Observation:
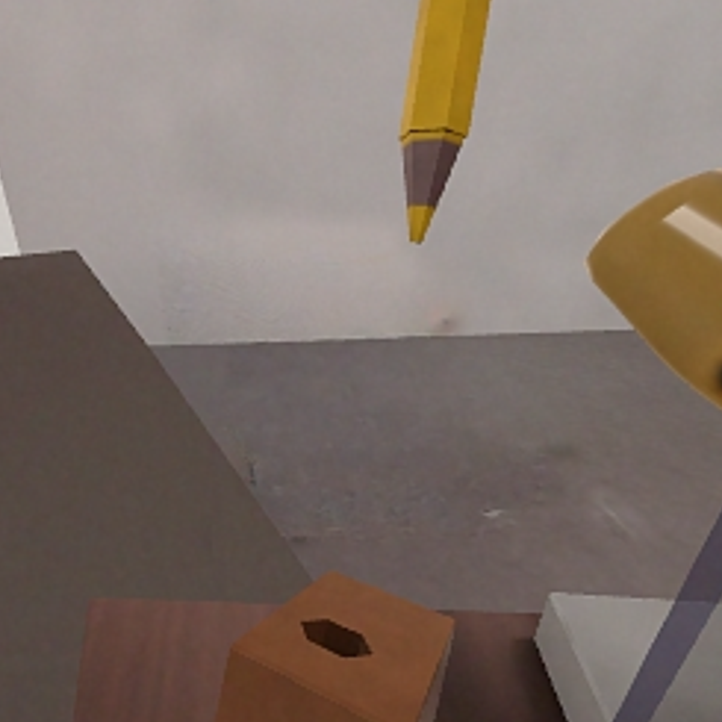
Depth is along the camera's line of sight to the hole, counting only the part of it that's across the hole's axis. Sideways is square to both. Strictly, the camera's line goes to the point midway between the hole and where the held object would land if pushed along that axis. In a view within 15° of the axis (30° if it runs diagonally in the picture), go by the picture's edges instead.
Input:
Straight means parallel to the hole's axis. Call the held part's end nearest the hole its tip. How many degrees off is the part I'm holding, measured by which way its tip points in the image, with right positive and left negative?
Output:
3°
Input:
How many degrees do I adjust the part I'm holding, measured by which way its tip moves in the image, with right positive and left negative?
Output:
-3°
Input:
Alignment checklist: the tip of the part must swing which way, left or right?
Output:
left
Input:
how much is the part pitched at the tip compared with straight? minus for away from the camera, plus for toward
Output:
-6°
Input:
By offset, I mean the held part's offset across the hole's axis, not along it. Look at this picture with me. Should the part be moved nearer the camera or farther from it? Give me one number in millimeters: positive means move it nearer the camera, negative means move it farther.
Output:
-3.3 mm
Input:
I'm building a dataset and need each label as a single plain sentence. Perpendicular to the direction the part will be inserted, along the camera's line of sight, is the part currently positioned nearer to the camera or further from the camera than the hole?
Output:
It is positioned nearer to the camera.
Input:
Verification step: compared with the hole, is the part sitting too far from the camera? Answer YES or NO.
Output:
NO
